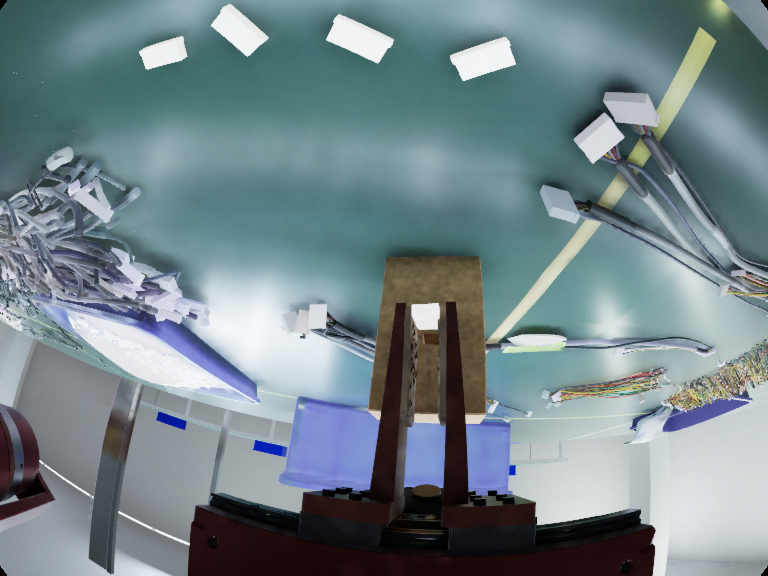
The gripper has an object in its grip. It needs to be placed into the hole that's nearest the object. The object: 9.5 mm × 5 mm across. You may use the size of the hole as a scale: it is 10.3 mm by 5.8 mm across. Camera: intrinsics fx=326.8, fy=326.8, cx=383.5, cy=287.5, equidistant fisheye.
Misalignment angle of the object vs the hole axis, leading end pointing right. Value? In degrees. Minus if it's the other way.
2
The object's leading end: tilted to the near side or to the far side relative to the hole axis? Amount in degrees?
13 degrees to the far side
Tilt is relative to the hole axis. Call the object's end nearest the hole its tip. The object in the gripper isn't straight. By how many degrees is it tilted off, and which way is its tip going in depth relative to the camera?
13°, tip away from the camera
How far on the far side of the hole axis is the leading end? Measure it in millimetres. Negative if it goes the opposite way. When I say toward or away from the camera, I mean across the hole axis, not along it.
-6
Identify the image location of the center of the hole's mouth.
[433, 339]
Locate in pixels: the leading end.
[428, 323]
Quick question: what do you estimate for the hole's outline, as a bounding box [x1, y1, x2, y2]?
[422, 333, 444, 344]
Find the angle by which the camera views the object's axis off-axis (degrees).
13
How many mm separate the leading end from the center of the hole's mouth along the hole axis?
30 mm
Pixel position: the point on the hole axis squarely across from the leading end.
[431, 310]
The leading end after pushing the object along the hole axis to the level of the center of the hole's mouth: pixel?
[431, 350]
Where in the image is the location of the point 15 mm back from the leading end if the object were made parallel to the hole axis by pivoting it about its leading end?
[426, 305]
